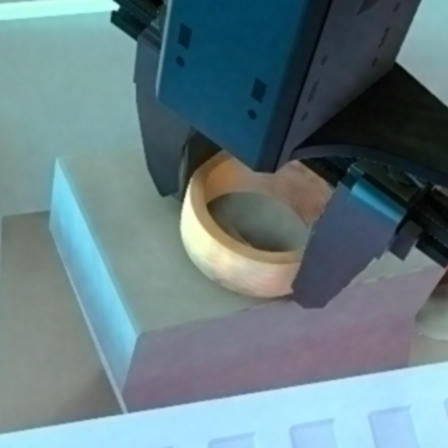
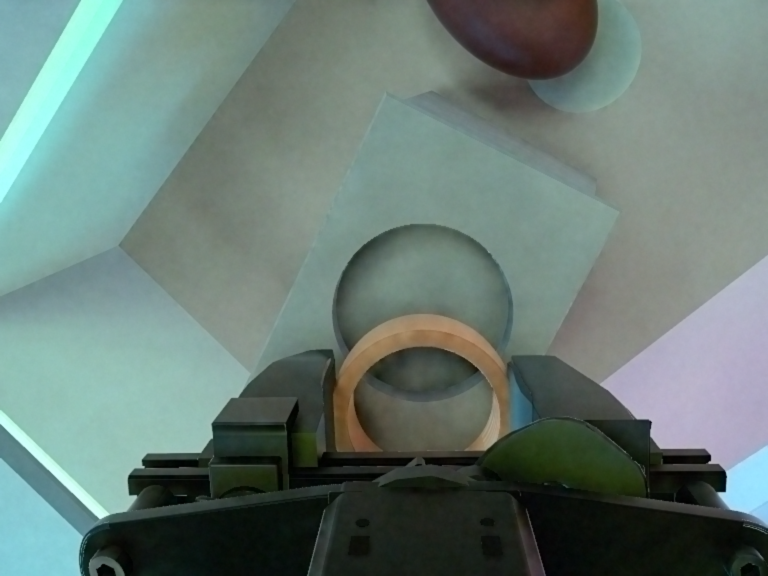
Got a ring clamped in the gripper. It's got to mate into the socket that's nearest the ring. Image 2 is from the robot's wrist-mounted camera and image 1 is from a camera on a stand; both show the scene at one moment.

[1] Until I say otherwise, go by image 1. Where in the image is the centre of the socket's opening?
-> (293, 208)

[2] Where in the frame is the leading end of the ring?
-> (254, 237)

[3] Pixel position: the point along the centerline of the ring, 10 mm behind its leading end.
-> (262, 214)

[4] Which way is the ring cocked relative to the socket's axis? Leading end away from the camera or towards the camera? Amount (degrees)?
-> 3° away

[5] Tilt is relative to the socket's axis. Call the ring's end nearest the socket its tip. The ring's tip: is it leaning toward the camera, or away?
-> away

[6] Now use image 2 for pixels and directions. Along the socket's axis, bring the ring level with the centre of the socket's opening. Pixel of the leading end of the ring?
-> (422, 395)

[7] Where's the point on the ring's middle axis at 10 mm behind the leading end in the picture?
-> (423, 412)

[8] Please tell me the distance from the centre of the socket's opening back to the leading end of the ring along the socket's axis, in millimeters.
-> 1.6

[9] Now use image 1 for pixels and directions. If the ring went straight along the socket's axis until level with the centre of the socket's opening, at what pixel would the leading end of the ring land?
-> (253, 240)

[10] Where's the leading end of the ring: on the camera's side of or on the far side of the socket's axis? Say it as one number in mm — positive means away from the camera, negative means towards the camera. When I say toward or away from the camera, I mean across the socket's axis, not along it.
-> -17.9

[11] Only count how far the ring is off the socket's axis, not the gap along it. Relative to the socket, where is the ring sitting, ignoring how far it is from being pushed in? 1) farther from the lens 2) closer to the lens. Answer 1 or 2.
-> 2

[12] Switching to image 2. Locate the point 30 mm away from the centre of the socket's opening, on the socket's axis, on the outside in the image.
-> (424, 341)

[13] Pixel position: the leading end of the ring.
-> (422, 397)

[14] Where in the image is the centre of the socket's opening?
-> (422, 314)

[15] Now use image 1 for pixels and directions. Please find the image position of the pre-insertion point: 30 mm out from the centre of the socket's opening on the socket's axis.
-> (325, 133)

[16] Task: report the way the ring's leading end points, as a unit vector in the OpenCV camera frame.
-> [-0.33, 0.54, 0.77]
